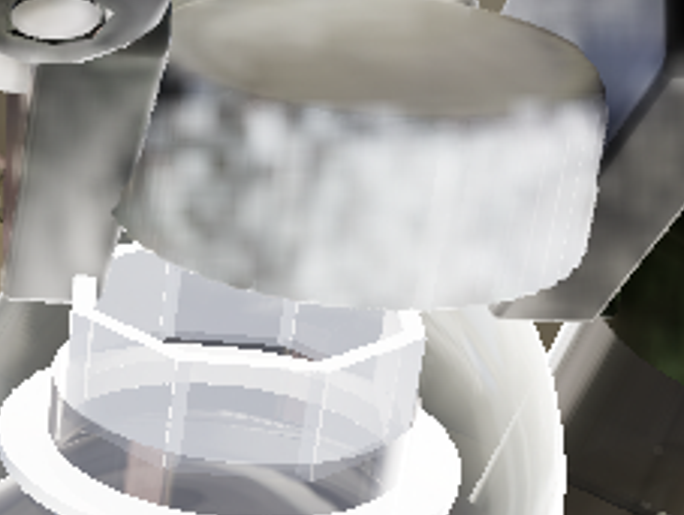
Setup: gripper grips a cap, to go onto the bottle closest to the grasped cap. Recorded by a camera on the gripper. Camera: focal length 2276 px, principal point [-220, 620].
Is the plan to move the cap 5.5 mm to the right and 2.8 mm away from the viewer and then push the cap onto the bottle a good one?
Not yet. That move goes the wrong way. Shift the cap 5.5 mm to the left and 2.8 mm away from the viewer. Then slide it straight on.
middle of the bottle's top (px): [245, 295]
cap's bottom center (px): [342, 222]
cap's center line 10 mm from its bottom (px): [365, 69]
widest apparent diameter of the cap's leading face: 477 px
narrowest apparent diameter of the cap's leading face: 163 px
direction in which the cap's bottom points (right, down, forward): [-0.02, 0.86, 0.51]
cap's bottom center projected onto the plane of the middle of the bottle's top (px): [326, 321]
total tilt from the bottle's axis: 0 degrees
